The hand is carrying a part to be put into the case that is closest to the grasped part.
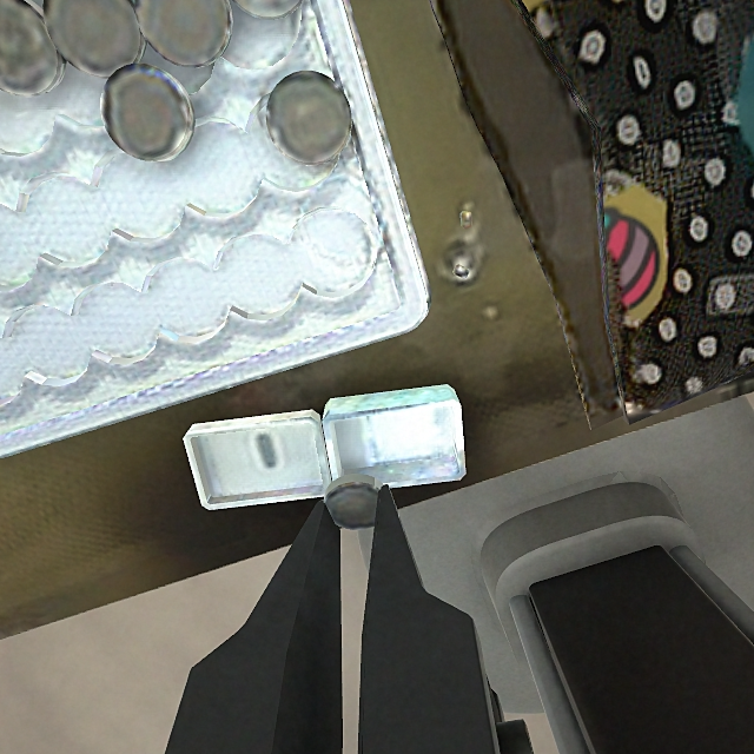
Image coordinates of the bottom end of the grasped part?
(356, 495)

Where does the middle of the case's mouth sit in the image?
(395, 448)

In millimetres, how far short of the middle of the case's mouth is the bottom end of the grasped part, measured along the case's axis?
13 mm

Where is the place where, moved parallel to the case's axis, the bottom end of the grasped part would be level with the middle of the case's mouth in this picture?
(358, 459)

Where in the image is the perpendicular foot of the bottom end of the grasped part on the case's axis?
(399, 482)

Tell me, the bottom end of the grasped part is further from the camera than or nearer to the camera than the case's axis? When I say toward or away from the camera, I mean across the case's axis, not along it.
Further

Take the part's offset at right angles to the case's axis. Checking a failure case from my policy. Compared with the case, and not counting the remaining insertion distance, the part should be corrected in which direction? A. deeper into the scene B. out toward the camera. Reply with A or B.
B

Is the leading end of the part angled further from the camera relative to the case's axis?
No

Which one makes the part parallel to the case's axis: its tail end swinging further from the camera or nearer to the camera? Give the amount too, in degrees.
11.5° nearer

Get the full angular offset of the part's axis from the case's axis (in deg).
11.5
